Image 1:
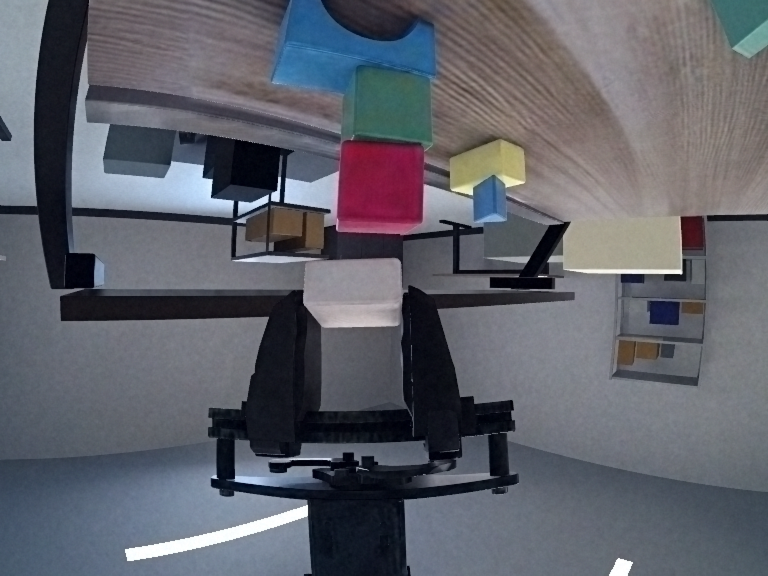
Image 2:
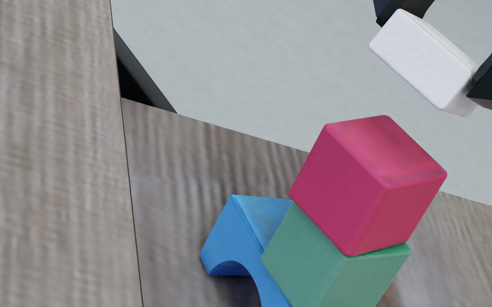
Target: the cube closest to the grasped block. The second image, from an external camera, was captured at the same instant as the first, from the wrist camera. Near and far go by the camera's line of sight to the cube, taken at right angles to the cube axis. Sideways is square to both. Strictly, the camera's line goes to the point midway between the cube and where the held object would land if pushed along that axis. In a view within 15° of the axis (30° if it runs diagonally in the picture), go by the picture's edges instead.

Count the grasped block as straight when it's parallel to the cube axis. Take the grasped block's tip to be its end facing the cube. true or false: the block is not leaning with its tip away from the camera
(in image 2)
true
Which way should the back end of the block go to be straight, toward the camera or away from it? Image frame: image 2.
Toward the camera, by 19°.
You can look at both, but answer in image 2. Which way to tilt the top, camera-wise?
Toward the camera.
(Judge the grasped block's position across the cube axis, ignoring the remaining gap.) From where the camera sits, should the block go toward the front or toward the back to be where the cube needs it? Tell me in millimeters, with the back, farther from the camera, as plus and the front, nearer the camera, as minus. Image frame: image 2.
-10 mm
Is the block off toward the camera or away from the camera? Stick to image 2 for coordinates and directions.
away from the camera
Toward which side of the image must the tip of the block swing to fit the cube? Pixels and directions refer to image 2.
Right
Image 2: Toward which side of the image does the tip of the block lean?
Left
